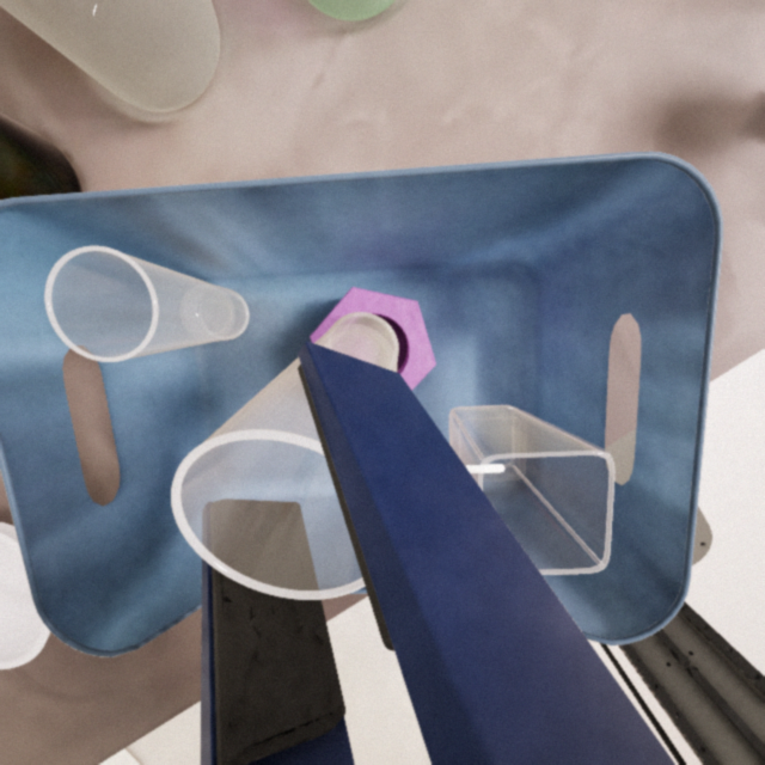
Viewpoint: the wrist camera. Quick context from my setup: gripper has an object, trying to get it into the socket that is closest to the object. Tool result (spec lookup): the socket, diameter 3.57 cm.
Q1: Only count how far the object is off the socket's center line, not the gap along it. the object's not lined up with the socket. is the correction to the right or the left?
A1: to the right
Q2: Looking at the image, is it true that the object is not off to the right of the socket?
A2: Yes
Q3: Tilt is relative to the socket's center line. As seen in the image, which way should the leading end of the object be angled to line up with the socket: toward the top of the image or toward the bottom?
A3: bottom
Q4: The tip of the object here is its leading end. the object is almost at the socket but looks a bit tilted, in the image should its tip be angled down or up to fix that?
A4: its tip should be angled down.
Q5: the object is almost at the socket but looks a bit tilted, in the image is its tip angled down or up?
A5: its tip is angled up.
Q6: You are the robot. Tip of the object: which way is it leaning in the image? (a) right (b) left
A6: a
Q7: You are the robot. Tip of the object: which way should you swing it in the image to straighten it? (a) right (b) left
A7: b
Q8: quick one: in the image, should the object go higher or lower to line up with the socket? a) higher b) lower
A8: b
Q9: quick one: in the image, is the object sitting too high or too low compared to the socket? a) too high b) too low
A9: a
